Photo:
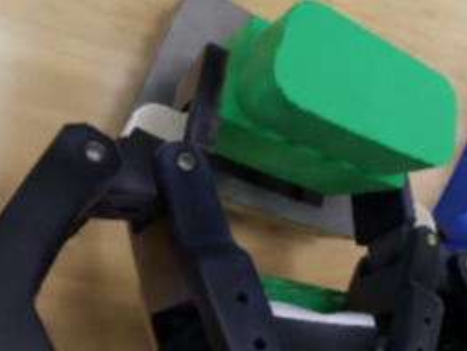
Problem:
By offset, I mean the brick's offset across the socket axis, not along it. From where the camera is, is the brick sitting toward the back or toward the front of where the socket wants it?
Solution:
back
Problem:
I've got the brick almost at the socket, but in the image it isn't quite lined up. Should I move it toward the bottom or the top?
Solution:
bottom
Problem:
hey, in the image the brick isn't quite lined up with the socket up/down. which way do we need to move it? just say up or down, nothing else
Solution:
down
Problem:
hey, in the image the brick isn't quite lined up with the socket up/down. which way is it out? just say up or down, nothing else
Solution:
up
